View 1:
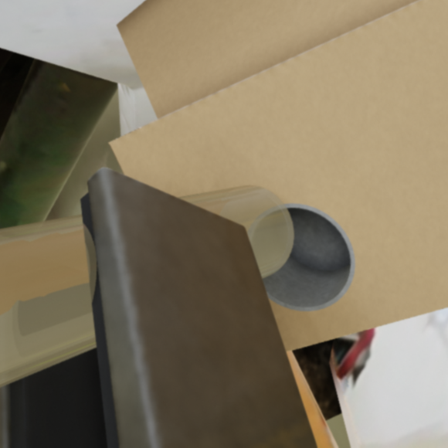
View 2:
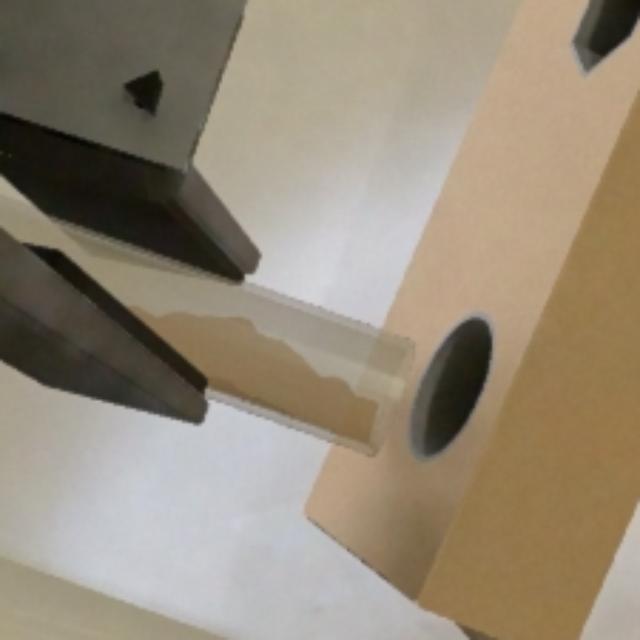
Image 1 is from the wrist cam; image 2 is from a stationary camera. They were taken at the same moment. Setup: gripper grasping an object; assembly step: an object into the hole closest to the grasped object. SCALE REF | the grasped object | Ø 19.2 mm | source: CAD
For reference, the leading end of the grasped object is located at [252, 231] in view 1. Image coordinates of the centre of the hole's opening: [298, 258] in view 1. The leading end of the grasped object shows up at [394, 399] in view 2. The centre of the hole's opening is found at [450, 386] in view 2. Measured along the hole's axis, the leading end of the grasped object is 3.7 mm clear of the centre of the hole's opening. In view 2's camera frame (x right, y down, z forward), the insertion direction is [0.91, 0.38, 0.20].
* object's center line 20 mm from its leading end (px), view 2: [272, 355]
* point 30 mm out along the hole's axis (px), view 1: [249, 324]
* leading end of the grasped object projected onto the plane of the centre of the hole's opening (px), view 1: [258, 225]
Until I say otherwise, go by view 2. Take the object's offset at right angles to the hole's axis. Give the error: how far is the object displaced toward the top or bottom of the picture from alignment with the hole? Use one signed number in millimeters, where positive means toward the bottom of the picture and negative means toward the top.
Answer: +5 mm
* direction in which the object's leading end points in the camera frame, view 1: [0.47, -0.07, 0.88]
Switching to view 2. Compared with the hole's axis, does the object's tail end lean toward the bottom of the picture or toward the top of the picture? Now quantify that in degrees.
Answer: 4° down
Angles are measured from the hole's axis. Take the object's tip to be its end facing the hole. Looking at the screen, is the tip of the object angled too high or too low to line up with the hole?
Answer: Too high
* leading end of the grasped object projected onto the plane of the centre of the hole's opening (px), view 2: [414, 407]
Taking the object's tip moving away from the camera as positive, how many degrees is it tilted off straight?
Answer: -14°
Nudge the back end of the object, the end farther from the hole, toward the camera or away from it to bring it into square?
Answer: Toward the camera
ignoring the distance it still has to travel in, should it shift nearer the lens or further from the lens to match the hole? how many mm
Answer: nearer the lens, 10 mm
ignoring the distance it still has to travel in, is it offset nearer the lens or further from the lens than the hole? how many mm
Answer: further from the lens, 10 mm
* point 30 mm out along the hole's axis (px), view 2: [273, 310]
